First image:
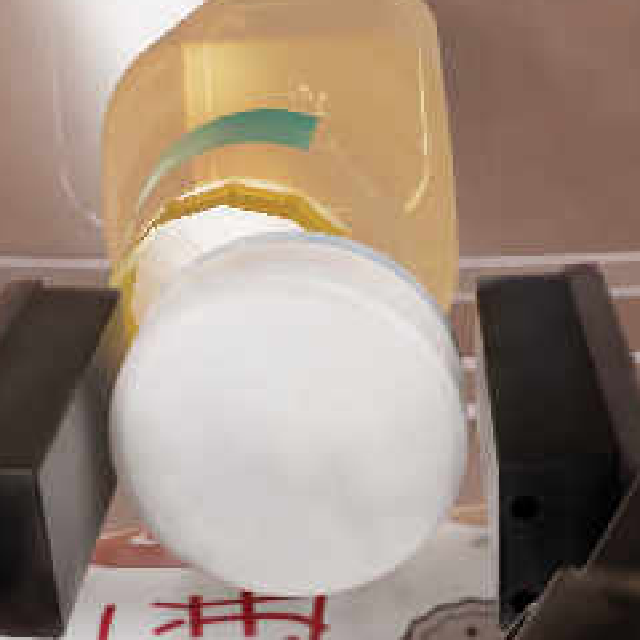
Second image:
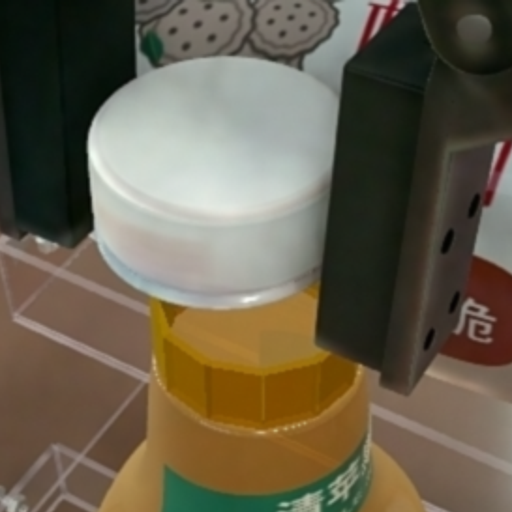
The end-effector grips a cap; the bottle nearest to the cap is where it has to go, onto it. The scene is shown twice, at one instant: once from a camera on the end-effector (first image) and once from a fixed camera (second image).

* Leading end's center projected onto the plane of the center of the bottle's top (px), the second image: (224, 261)
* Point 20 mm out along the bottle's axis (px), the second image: (259, 192)
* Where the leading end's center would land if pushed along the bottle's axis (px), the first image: (302, 363)
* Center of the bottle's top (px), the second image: (258, 293)
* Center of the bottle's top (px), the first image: (233, 336)
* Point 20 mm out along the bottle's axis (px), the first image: (212, 396)
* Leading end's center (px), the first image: (296, 388)
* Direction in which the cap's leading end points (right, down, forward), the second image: [0.04, 0.67, 0.74]
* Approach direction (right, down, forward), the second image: [0.05, 0.66, 0.75]
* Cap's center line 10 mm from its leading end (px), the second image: (222, 168)
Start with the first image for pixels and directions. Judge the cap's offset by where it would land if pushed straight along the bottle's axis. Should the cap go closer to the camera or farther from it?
Closer
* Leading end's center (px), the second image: (223, 220)
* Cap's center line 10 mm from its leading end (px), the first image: (290, 422)
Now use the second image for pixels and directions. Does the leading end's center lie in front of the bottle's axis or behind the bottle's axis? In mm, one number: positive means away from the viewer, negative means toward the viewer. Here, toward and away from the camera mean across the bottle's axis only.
7.3
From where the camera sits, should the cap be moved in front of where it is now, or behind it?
in front
